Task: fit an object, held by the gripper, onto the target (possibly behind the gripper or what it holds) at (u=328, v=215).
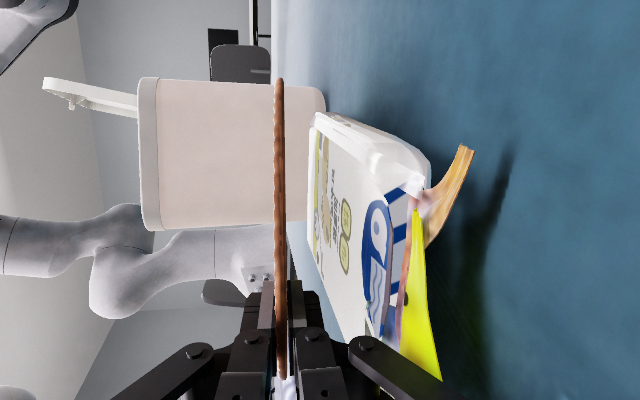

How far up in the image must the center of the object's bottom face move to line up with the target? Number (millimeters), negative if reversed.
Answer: 5.2
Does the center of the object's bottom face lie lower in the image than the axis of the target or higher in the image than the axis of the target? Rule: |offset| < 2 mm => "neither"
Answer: Lower
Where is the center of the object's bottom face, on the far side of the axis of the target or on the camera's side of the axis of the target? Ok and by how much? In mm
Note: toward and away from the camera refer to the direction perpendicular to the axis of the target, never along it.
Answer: Hard to tell from this view: probably between 18.0 mm to the camera's side and 5.0 mm to the camera's side. A closer look or another angle would help.
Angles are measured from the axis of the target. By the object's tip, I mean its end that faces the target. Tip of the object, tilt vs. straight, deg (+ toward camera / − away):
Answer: 5°
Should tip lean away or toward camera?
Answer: away
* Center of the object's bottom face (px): [285, 225]
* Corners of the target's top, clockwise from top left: [309, 112], [382, 157], [362, 395], [305, 239]
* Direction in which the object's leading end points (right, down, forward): [1.00, -0.01, 0.09]
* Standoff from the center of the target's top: 26.5 mm
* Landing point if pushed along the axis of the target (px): [331, 224]
